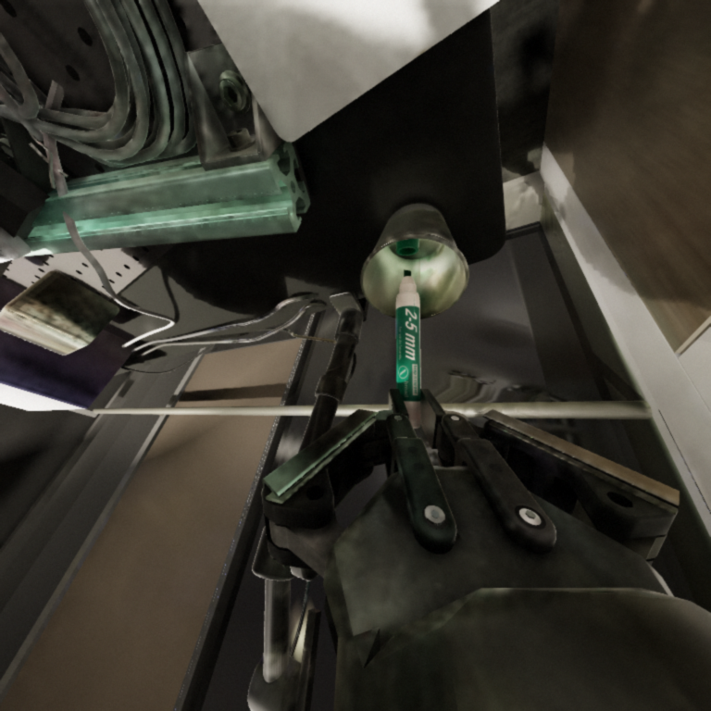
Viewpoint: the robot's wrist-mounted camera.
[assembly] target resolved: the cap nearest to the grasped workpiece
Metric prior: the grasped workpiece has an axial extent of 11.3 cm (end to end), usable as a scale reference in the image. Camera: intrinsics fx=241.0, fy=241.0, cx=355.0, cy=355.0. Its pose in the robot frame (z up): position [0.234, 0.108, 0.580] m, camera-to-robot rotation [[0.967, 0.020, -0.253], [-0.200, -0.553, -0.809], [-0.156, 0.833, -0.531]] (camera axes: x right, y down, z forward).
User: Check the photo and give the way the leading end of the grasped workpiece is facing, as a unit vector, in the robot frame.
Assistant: [-0.03, 0.43, -0.90]
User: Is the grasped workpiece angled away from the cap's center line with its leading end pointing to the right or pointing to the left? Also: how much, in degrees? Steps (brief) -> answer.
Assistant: Leading end at (406, 269)
50 mm back along its center line: (407, 335)
If it were straight, that would be at (405, 337)
The difference has a component of 1.2 px to the right
At about 1.4 px/mm, that's 1.2 / 1.4 = 0.9 mm
Its tail end leans asin(0.9 / 50) = 1° that way, so its leading end points to the left
Final answer: 1° left
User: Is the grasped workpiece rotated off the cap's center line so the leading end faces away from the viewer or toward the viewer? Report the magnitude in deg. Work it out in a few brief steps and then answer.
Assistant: If it were straight, the grasped workpiece would be seen about 72° from end-on
It's seen about 63° from end-on
Its tail end leans 72 - 63 = 9° toward the viewer, so its leading end points away from the viewer
Final answer: 9° away
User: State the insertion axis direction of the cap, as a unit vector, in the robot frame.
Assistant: [-0.01, 0.57, -0.82]
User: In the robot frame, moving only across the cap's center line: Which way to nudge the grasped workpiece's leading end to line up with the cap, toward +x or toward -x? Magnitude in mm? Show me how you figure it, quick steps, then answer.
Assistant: Move to the right ≈ 0.2 mm, along [1.00, -0.04, -0.03]
Move away from the viewer ≈ 0.2 mm, along [-0.05, -0.82, -0.56]
x: 0.2 × 1.0 + 0.2 × -0.05 = 0.2 mm
Final answer: 0.2 mm +x
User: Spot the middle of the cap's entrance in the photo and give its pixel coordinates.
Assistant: (407, 251)
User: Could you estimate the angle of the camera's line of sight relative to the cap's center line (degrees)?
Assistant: 68
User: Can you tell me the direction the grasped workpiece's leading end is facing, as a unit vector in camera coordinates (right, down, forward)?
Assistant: [0.02, -0.99, 0.14]
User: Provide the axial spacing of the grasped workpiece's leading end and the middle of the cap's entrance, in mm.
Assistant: 13.8
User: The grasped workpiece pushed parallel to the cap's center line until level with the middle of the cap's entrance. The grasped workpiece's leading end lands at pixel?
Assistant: (406, 251)
